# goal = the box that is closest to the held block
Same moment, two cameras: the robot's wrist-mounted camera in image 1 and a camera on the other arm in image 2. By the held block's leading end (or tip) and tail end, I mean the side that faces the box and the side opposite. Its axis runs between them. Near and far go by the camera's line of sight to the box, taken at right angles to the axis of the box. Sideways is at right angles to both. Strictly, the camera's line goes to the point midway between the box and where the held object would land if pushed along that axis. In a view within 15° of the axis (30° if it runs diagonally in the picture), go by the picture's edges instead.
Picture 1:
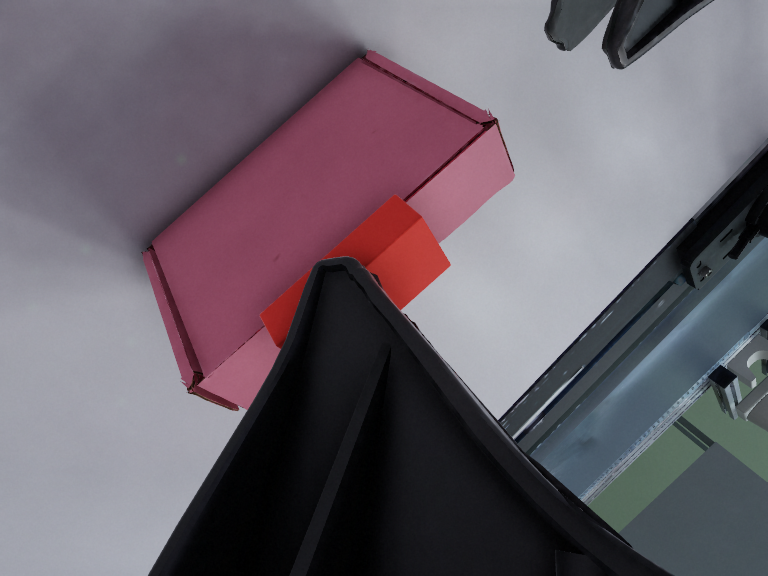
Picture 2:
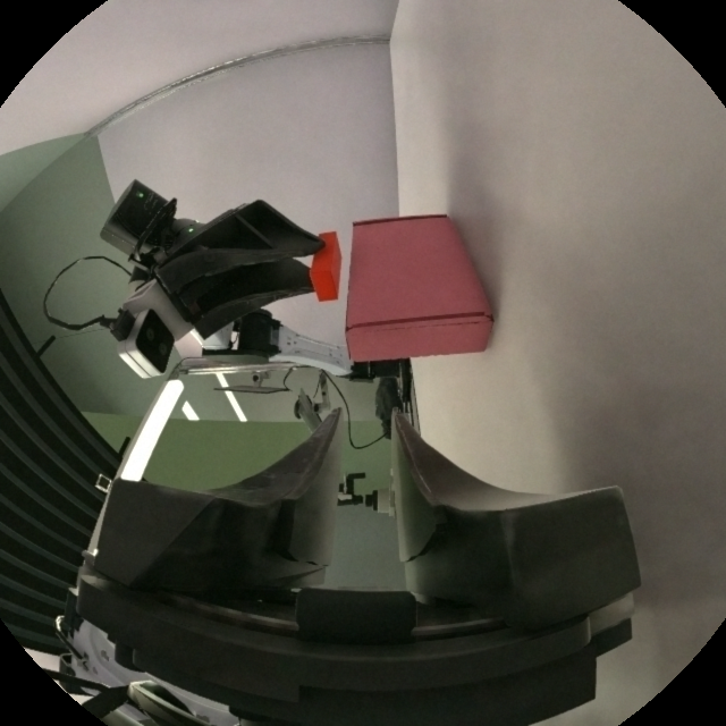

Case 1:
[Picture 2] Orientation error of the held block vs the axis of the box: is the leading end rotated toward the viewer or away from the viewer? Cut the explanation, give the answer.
Toward
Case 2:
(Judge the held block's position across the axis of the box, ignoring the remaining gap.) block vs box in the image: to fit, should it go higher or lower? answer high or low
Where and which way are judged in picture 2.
low
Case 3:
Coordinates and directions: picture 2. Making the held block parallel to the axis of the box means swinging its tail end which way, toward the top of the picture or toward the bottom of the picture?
Up
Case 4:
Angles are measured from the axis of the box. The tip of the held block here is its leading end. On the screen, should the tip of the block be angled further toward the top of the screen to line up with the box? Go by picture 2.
No
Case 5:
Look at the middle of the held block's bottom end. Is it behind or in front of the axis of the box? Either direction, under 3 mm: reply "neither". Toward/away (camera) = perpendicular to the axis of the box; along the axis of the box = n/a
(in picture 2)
In front
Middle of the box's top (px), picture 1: (365, 274)
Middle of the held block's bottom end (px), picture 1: (348, 275)
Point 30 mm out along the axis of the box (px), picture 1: (413, 330)
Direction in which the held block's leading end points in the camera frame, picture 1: [-0.51, -0.57, 0.64]
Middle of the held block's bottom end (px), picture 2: (337, 263)
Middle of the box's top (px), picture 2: (351, 280)
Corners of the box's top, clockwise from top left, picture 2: (352, 223), (355, 248), (350, 361), (345, 333)
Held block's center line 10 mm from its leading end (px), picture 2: (323, 265)
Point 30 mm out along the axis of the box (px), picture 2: (309, 283)
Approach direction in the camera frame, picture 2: [1.00, -0.04, -0.06]
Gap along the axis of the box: 9 mm
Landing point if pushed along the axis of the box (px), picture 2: (349, 262)
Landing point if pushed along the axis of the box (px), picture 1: (335, 260)
